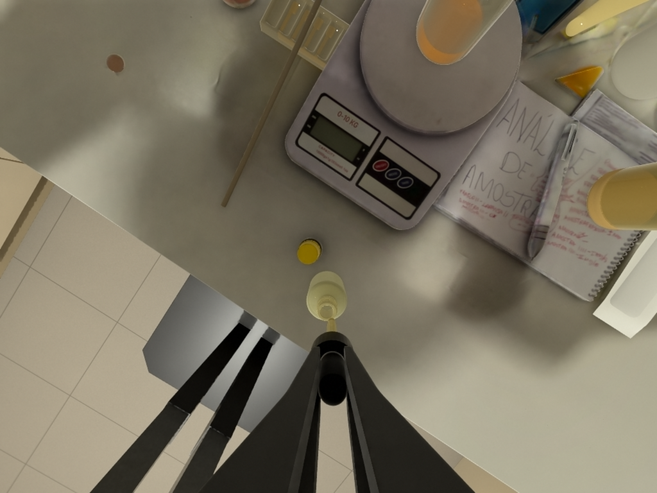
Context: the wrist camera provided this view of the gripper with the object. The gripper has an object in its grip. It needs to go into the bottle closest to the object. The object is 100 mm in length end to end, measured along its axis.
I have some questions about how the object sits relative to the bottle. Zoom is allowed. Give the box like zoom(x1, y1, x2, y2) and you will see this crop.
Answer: zoom(270, 280, 370, 380)
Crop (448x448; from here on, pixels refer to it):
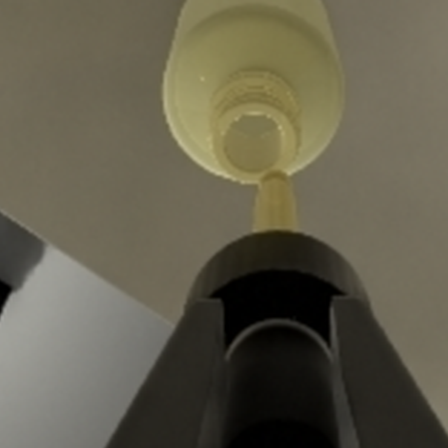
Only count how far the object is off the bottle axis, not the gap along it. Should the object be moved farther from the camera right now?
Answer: No
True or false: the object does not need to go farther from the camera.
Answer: True
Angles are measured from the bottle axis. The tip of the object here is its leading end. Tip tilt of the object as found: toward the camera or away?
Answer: As found, the tip is tilted 9° away from the camera.
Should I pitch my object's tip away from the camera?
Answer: No.
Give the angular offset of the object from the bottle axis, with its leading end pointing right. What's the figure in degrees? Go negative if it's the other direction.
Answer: 1
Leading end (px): (274, 181)
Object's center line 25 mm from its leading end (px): (275, 226)
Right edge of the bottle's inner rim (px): (284, 142)
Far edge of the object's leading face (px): (275, 197)
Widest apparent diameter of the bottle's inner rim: 59 px
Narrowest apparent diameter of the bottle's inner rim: 56 px
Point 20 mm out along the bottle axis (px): (254, 189)
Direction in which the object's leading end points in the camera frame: [0.01, 0.05, 1.00]
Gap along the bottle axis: 7.7 mm
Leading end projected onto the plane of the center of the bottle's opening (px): (274, 164)
